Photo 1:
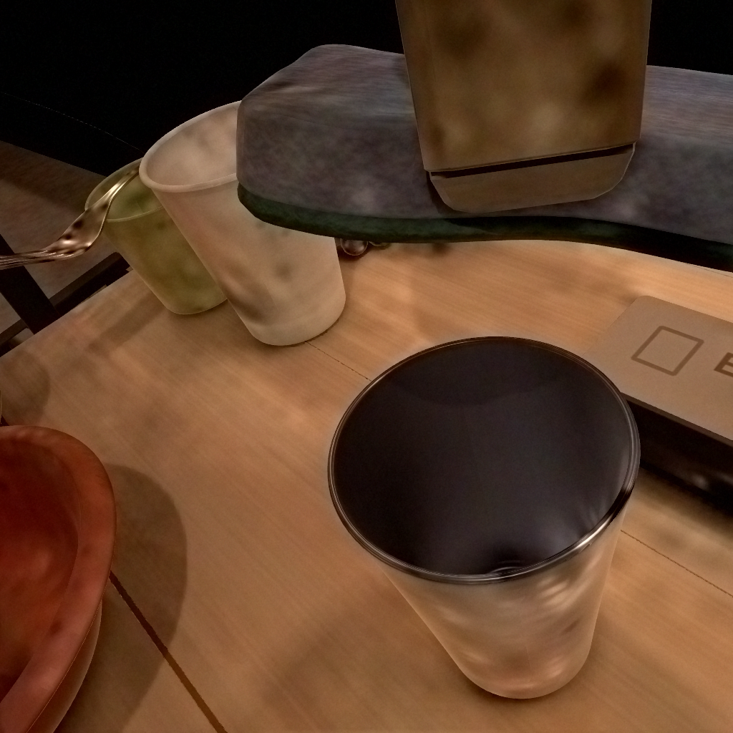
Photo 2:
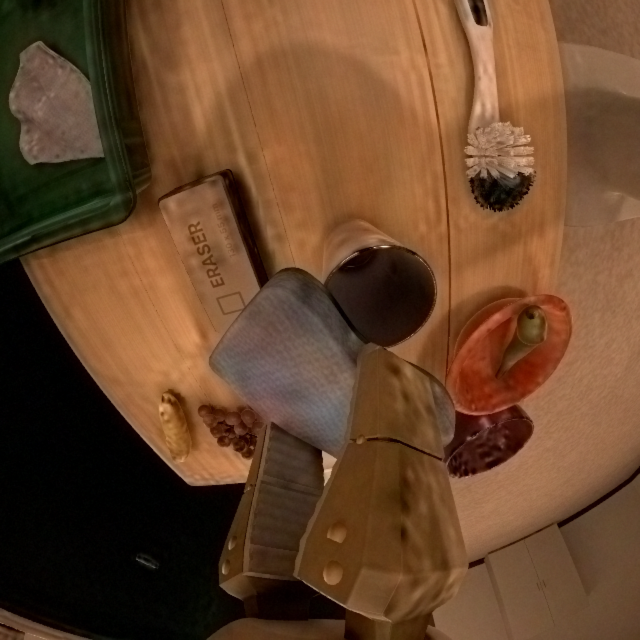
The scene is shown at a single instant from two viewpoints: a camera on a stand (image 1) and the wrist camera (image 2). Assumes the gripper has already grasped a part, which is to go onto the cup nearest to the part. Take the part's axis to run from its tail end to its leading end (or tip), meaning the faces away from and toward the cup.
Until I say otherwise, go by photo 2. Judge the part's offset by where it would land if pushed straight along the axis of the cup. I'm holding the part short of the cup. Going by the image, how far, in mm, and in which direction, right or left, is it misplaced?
33.8 mm, left
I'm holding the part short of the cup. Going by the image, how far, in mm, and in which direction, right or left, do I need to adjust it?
33.8 mm, right
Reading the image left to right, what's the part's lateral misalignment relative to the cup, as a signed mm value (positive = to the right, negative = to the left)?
-33.8 mm
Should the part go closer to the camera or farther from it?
Closer
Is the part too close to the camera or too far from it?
Too far
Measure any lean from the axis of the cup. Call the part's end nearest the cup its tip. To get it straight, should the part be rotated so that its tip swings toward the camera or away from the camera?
Toward the camera
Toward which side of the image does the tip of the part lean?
Right
